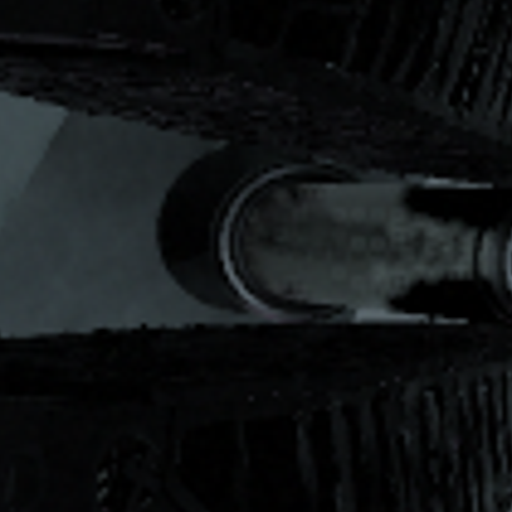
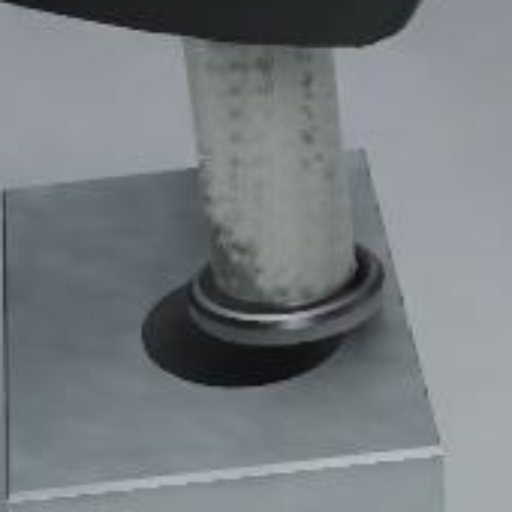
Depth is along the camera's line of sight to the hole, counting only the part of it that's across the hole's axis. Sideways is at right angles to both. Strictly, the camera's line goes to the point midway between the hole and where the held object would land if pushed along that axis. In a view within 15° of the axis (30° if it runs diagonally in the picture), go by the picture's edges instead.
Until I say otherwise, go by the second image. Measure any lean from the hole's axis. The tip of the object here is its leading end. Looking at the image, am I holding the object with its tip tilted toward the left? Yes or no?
No
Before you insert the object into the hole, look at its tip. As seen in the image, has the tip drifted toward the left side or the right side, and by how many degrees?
The right side, 2 degrees
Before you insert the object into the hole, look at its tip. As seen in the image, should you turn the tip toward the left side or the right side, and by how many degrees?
The left side, 2 degrees
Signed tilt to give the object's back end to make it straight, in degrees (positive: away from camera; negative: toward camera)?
-6°
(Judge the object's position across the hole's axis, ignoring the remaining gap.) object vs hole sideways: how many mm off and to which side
3.4 mm, right
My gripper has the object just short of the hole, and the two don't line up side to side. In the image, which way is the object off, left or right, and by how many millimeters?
Right, 3.4 mm
